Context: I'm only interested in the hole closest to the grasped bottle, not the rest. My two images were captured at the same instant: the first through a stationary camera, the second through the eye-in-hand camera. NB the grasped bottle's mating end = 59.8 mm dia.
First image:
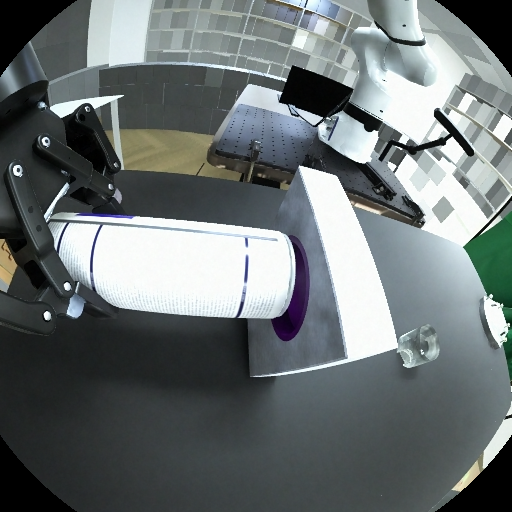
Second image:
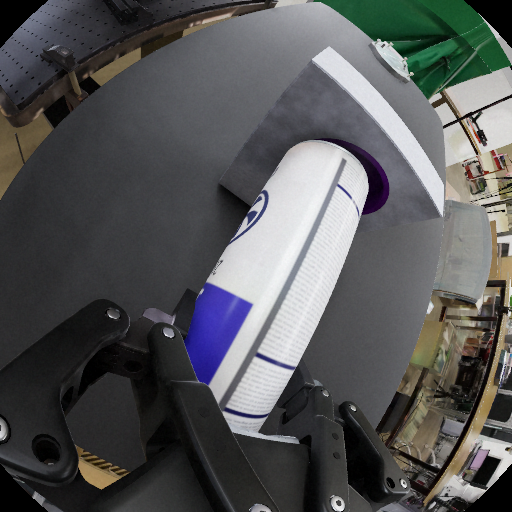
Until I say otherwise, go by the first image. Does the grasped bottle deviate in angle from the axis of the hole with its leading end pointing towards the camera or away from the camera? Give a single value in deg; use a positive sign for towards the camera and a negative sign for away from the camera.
-1.1
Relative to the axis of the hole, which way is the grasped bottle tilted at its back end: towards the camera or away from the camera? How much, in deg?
Towards, 1.1°
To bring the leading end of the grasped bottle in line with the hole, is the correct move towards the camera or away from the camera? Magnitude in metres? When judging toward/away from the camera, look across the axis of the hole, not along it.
Towards, 0.0055 m
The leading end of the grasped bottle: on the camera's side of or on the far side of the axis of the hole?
Far side
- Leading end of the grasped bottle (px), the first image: (278,275)
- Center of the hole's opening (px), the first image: (284,288)
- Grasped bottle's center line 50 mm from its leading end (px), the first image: (205,269)
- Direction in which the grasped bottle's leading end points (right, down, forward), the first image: [0.96, 0.09, 0.25]
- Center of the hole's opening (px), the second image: (338,181)
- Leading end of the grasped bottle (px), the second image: (326,174)
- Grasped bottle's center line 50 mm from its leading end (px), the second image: (297,234)
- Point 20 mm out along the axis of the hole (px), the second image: (329,202)
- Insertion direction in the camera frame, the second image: [0.48, -0.83, 0.27]
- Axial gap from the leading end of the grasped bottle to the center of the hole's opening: 0.0033 m
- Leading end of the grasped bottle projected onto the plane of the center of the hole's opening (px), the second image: (327,171)
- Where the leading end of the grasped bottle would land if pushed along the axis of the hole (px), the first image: (282,275)
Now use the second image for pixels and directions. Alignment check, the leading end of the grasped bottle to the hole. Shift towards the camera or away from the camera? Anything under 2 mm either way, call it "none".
Away
